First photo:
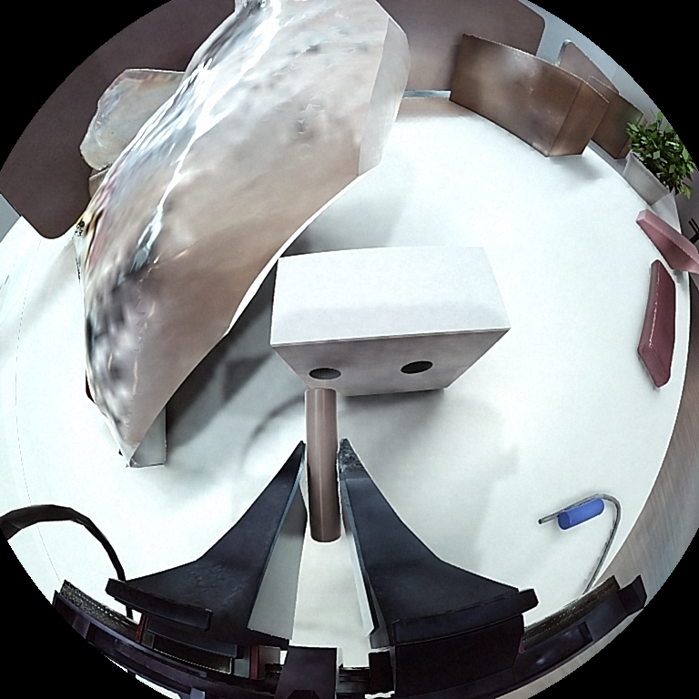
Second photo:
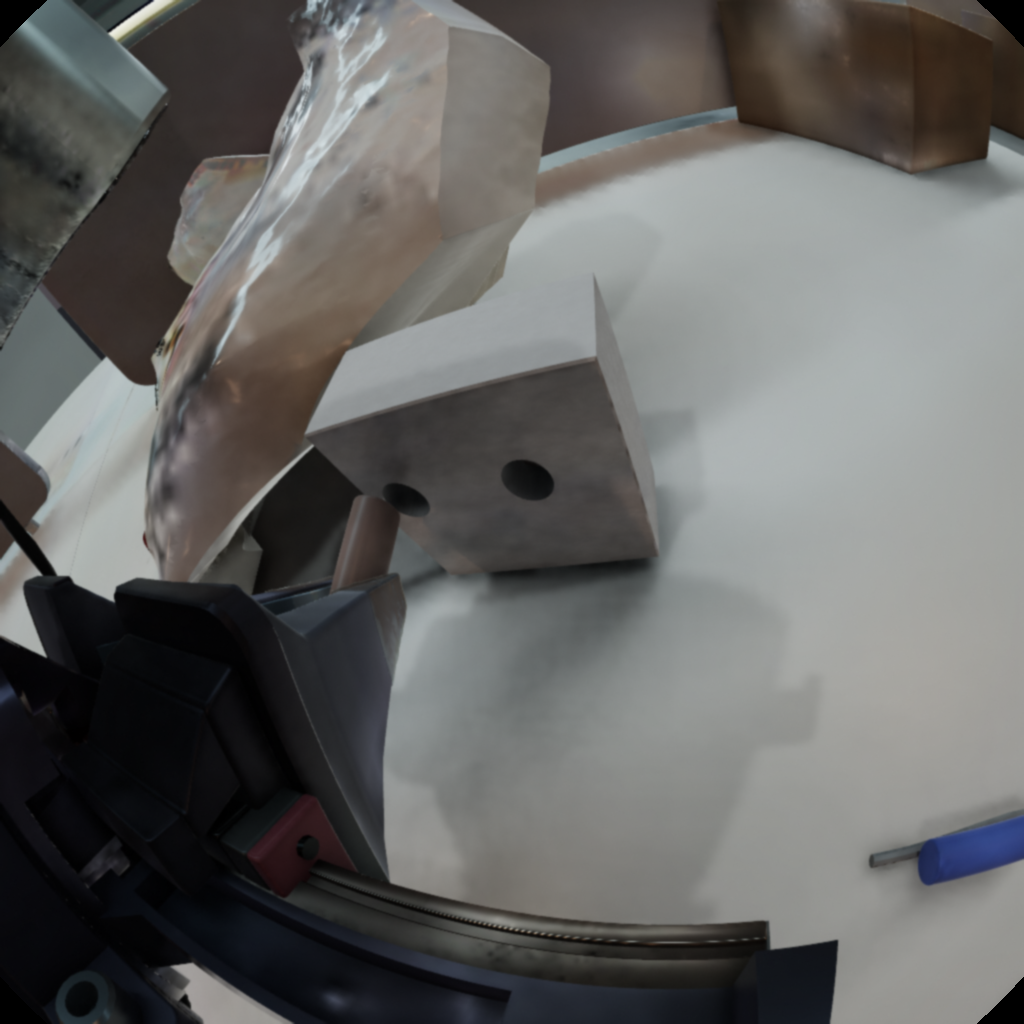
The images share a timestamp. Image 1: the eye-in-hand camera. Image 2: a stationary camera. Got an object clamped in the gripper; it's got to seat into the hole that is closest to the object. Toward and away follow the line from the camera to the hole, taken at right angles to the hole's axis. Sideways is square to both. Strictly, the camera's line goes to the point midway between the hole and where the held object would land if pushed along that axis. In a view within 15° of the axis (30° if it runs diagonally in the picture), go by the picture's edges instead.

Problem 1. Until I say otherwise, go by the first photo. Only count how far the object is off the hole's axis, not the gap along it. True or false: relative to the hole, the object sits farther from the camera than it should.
False
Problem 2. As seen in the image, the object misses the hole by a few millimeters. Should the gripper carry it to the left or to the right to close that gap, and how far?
To the right, 1.8 mm
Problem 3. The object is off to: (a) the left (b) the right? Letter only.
a
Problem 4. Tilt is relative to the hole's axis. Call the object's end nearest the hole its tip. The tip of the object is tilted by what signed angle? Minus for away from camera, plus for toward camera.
+4°
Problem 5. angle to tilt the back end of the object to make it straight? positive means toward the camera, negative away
+4°
